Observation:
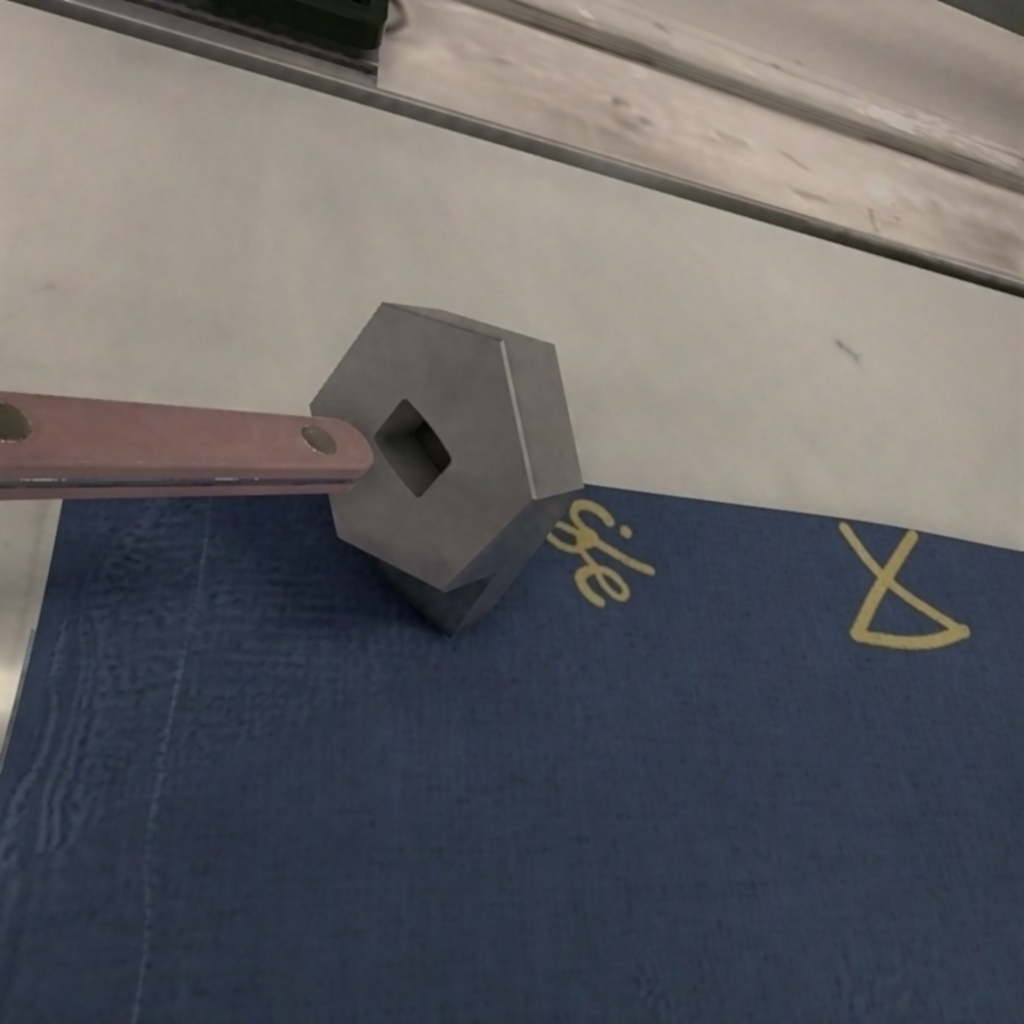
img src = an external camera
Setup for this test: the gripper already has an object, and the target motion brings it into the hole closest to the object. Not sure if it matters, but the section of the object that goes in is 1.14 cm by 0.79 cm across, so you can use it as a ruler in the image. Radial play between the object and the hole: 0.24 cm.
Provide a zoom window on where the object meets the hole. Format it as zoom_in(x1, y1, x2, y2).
zoom_in(180, 310, 560, 690)
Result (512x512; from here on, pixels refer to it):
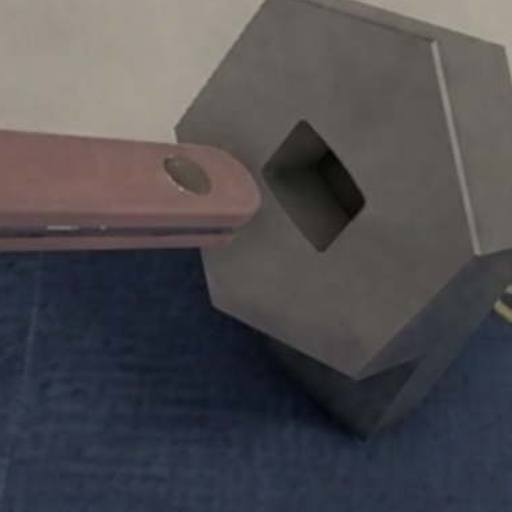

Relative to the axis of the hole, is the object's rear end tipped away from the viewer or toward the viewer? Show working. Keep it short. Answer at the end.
Leading end at (240, 196)
20 mm back along its center line: (113, 193)
If it were straight, that would be at (121, 210)
The difference has a component of 6.1 px away from the viewer
At about 5.92 px/mm, that's 6.1 / 5.92 = 1.0 mm
Its rear end leans asin(1.0 / 20) = 3° that way, so its leading end points toward the viewer
So: away

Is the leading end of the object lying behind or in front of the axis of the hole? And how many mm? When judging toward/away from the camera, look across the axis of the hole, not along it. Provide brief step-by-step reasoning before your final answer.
Leading end at (240, 196), hole at (311, 186)
Gap along the axis ≈ 14.1 mm
Pushed straight in, it lands at (308, 189)
Its miss has a component of 3.7 px away from the viewer
Scale that way ≈ 5.5 px/mm
Offset = 3.7 / 5.5 = 0.7 mm
So: behind, 0.7 mm

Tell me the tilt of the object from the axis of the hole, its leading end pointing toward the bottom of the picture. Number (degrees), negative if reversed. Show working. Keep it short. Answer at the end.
Leading end at (240, 196)
20 mm back along its center line: (113, 193)
If it were straight, that would be at (121, 210)
The difference has a component of 18.2 px toward the top of the picture
At about 8.7 px/mm, that's 18.2 / 8.7 = 2.1 mm
Its rear end leans asin(2.1 / 20) = 6° that way, so its leading end points toward the bottom of the picture
So: 6
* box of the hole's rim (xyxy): [257, 113, 370, 257]
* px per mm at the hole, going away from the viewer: 5.5
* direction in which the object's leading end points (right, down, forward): [0.58, -0.04, 0.82]
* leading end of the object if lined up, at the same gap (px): (243, 194)
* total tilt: 7°
